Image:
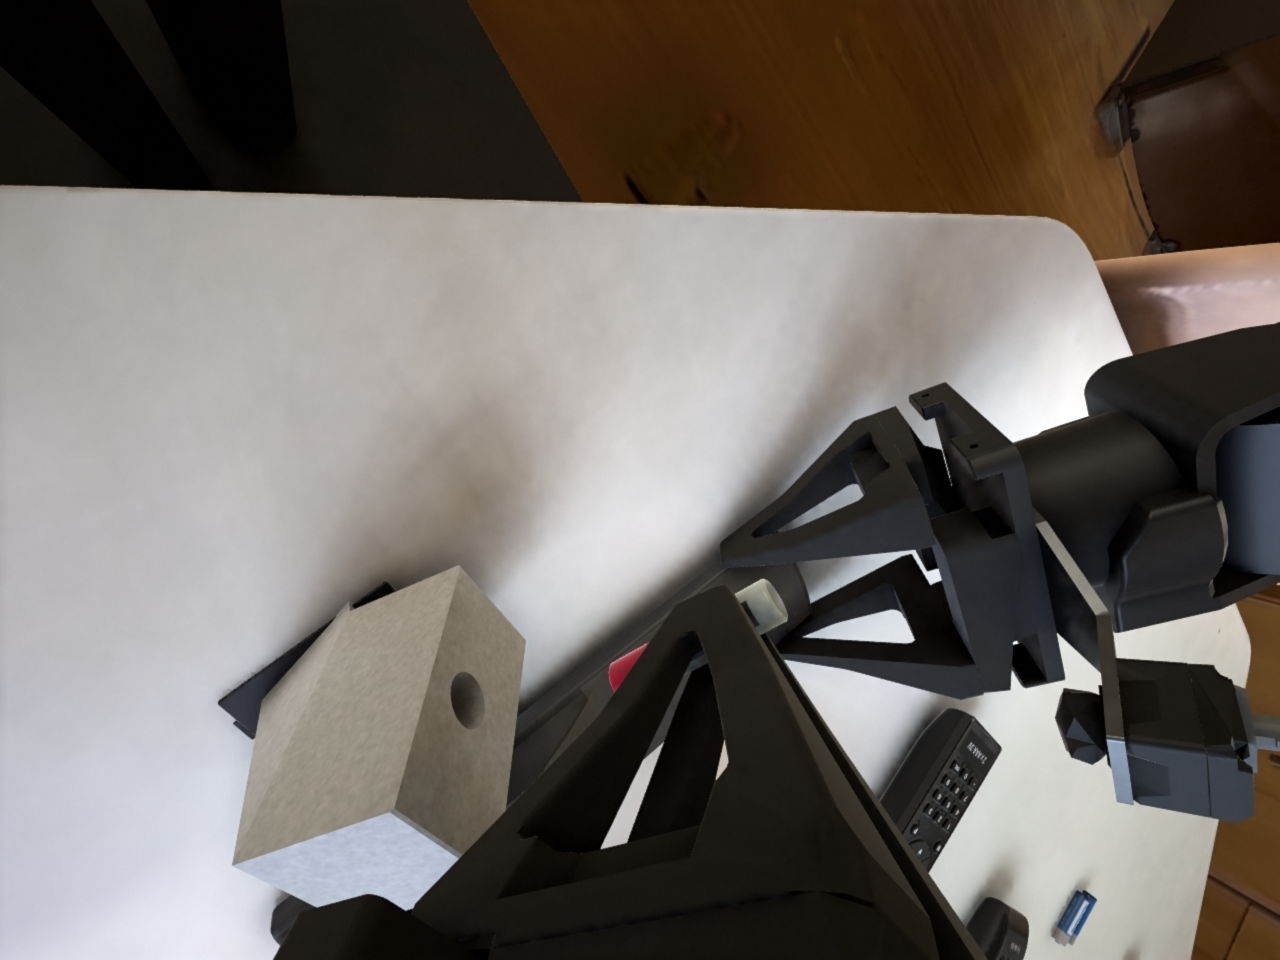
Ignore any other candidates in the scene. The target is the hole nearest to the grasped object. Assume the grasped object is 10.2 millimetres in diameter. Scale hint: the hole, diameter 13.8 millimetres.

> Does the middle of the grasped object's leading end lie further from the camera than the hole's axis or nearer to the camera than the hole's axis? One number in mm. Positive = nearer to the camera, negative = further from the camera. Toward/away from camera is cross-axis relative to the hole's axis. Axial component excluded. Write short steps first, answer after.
Leading end at (616, 685), hole at (468, 700)
Gap along the axis ≈ 34.9 mm
Pushed straight in, it lands at (492, 730)
Its miss has a component of 16.2 px further from the camera
Scale that way ≈ 2.28 px/mm
Offset = 16.2 / 2.28 = 7.1 mm
So: -7.1
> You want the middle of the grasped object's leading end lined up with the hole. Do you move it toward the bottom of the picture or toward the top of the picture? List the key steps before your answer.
Leading end at (616, 685), hole at (468, 700)
Gap along the axis ≈ 34.9 mm
Pushed straight in, it lands at (492, 730)
Its miss has a component of 36.5 px toward the bottom of the picture
Scale that way ≈ 4.22 px/mm
Offset = 36.5 / 4.22 = 8.6 mm
So: Up
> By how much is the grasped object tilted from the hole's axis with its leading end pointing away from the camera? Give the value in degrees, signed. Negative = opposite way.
8
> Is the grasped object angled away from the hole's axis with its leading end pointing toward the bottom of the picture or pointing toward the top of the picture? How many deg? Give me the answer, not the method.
8 deg down
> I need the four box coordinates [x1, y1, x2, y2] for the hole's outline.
[450, 671, 484, 729]
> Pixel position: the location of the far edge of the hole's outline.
(483, 695)
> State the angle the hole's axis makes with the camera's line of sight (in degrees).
57
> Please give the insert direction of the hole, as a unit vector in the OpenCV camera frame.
[-0.90, 0.39, 0.18]
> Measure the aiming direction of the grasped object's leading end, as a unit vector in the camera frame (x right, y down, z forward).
[-0.80, 0.53, 0.28]
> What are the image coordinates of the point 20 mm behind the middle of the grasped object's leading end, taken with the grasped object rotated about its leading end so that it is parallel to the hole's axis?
(693, 658)
